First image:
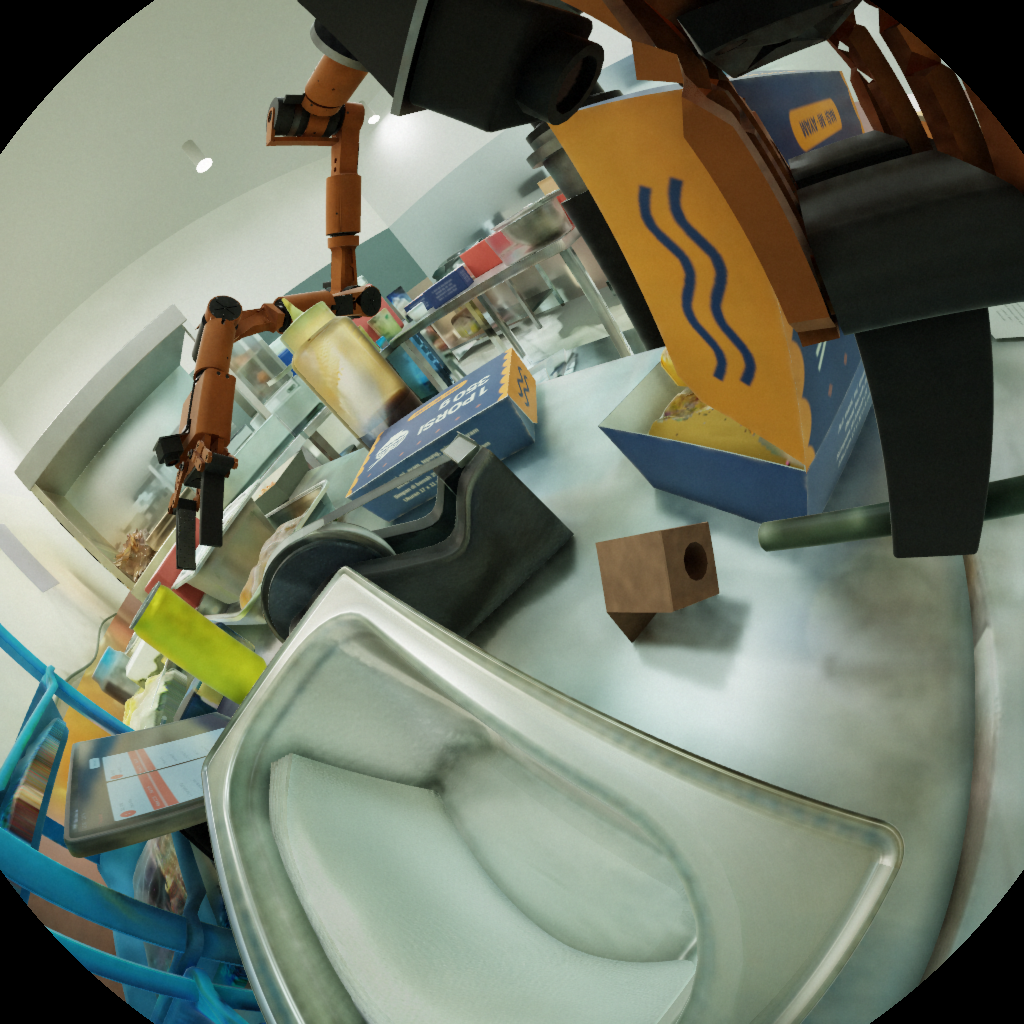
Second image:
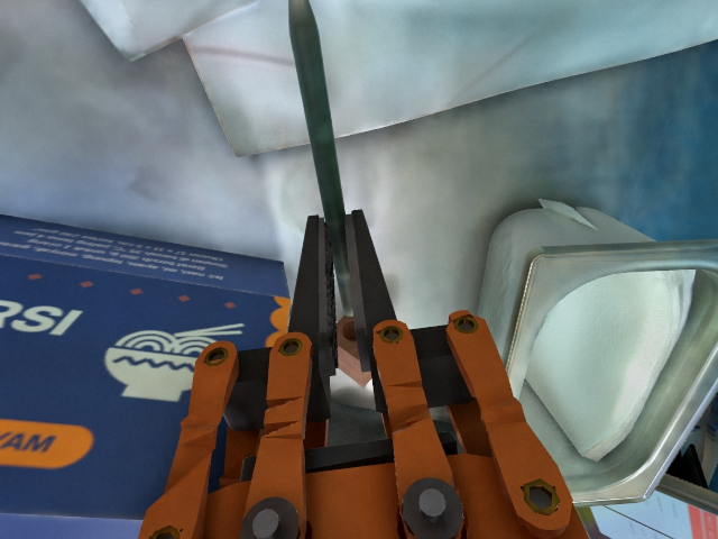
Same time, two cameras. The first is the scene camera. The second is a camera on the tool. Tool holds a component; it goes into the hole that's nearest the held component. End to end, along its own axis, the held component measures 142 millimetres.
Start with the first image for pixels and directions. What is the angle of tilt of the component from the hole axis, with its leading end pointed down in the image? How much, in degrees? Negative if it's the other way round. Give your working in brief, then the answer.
Leading end at (762, 537)
50 mm back along its center line: (936, 510)
If it were straight, that would be at (935, 503)
The difference has a component of 6.9 px down in the image
At about 4.48 px/mm, that's 6.9 / 4.48 = 1.5 mm
Its rear end leans asin(1.5 / 50) = 2° that way, so its leading end points up in the image
Answer: -2

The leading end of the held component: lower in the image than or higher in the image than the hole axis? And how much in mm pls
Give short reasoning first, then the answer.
Leading end at (762, 537), hole at (696, 561)
Gap along the axis ≈ 29.6 mm
Pushed straight in, it lands at (684, 549)
Its miss has a component of 13.0 px up in the image
Scale that way ≈ 3.05 px/mm
Offset = 13.0 / 3.05 = 4.3 mm
Answer: Higher, 4.3 mm

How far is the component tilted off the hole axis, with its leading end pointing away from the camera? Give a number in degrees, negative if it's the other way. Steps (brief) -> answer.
If it were straight, the component would be seen about 62° from end-on
It's seen about 66° from end-on
Its rear end leans 66 - 62 = 4° farther from the camera, so its leading end points closer to the camera
Answer: -4

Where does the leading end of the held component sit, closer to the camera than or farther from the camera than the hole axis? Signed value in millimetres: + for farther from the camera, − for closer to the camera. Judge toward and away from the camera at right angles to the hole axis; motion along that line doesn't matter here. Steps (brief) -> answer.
The first image: leading end at (762, 537), hole at (696, 561)
The second image: leading end at (351, 311), hole at (353, 330)
Let g be the gap along the axis, d the offset away from the first image's camera, and s the offset downward in the first image
s ≈ -4.2 mm
In the first image it looks 20.0 mm out along the axis: 0.79 g + 0.61 d + 0.01 s = 20.0
In the second image it looks 0.2 mm across the axis (right is positive): -0.62 d + 0.78 s = 0.2
Solving: g = 29.7 mm, d = -5.6 mm
Answer: -5.6

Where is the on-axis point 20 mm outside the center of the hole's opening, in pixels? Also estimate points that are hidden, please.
(746, 554)

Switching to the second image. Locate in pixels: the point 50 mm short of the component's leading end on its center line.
(338, 235)

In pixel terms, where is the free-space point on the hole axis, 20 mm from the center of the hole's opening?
(350, 310)

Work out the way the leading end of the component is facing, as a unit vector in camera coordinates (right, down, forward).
[0.09, 0.69, 0.71]

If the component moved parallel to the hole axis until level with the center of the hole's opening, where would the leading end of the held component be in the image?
(355, 341)
